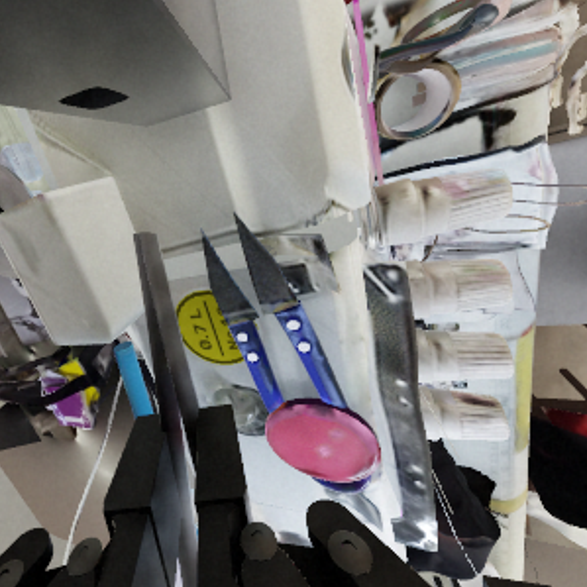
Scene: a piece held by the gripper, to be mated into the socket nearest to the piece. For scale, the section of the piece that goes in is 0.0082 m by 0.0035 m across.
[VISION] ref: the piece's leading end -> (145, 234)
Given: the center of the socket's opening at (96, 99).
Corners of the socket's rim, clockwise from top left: (52, 102), (97, 84), (133, 97), (95, 110)
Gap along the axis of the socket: 25 mm
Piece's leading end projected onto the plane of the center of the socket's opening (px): (106, 100)
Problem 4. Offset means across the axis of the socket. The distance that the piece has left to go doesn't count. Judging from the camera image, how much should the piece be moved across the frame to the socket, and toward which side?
2 mm toward the left
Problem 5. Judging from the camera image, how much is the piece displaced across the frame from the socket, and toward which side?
2 mm toward the right
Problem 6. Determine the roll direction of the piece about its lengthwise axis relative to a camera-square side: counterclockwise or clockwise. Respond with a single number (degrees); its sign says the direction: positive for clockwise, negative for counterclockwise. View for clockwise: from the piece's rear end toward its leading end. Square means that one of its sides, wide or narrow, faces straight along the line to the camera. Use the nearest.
-24
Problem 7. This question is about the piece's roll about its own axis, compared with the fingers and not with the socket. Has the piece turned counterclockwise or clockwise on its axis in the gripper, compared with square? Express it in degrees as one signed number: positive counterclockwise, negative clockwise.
+12
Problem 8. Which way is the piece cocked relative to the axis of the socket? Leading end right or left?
Right
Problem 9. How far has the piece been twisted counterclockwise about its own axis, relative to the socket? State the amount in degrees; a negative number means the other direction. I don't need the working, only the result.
-1
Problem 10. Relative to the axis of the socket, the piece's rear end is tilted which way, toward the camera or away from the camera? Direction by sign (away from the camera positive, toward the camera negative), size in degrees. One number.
-18
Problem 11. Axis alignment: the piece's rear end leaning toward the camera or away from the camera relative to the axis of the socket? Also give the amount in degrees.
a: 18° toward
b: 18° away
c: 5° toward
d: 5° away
a
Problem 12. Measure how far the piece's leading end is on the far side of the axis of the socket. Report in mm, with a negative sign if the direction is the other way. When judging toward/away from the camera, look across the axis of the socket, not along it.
+2
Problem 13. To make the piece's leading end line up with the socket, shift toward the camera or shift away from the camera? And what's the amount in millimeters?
Toward, 2 mm
